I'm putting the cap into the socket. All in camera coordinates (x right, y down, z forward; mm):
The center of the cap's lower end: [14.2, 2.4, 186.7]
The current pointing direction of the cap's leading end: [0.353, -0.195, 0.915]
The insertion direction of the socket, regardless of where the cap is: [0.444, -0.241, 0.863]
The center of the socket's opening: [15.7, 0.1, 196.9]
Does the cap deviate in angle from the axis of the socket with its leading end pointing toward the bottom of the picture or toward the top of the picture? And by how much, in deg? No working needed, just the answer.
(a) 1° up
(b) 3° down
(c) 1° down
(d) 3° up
b
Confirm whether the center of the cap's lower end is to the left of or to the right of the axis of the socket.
Right
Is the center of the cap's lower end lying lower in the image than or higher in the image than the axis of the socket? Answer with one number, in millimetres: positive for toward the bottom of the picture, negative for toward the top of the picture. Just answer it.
-0.5
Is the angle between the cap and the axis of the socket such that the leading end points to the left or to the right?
Left
